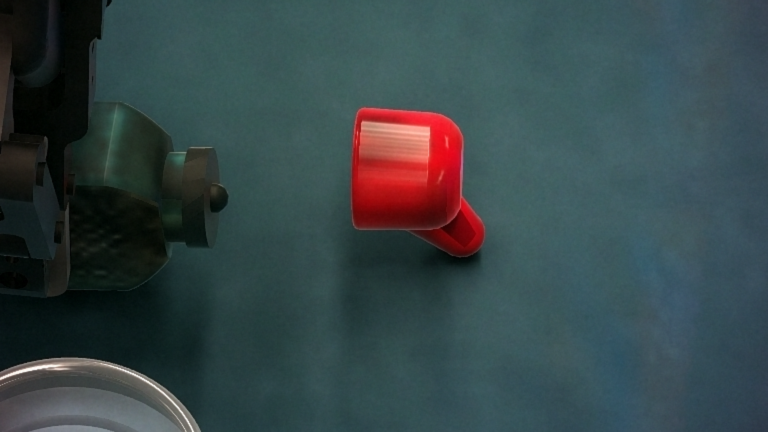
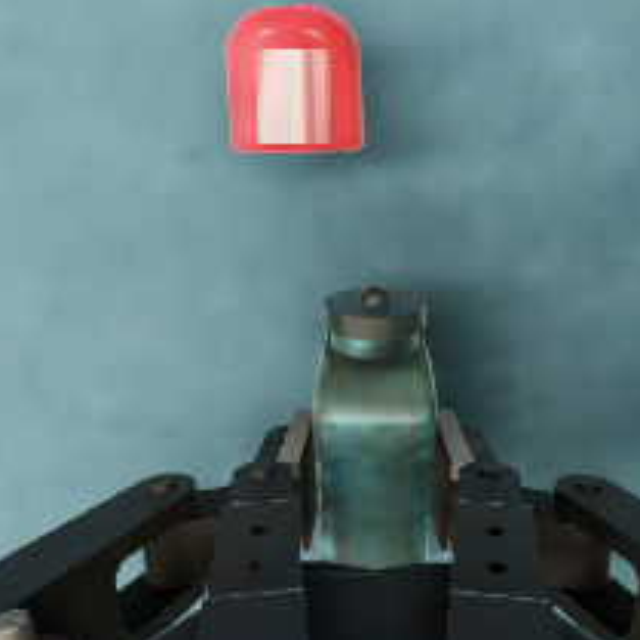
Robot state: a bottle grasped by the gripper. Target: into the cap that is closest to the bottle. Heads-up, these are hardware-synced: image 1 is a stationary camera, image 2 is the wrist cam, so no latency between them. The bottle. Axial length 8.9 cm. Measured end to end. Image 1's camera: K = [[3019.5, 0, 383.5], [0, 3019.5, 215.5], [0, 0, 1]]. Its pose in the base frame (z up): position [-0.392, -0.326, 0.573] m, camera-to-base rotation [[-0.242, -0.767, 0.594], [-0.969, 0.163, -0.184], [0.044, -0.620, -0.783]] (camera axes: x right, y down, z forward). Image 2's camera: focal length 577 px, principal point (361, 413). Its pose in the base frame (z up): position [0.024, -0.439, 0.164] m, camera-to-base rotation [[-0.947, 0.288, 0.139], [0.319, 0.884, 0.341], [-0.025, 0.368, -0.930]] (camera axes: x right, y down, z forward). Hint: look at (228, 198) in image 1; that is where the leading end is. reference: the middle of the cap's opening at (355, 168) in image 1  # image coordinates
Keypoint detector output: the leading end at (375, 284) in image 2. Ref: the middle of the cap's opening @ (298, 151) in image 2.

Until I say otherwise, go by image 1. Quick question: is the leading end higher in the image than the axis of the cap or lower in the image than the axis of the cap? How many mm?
8.1 mm lower
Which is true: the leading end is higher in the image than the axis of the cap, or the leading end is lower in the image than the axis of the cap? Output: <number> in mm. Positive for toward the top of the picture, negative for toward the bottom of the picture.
-8.1
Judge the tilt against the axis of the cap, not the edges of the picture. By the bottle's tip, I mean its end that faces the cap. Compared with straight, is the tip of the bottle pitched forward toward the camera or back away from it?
The tip is pitched forward toward the camera.
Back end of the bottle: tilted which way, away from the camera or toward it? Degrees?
Away from the camera, 2.6°
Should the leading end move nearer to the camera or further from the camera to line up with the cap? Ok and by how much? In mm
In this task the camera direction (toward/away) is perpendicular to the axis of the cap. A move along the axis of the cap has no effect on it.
16.4 mm further
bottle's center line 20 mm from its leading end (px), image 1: (142, 197)
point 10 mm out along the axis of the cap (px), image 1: (313, 167)
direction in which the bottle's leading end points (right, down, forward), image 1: [0.99, 0.02, -0.10]
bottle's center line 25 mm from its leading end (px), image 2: (374, 384)
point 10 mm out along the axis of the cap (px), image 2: (301, 199)
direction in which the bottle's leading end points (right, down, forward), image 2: [-0.01, -0.88, -0.47]
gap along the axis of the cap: 27.7 mm
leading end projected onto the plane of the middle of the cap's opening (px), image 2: (374, 150)
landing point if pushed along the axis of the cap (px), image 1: (349, 203)
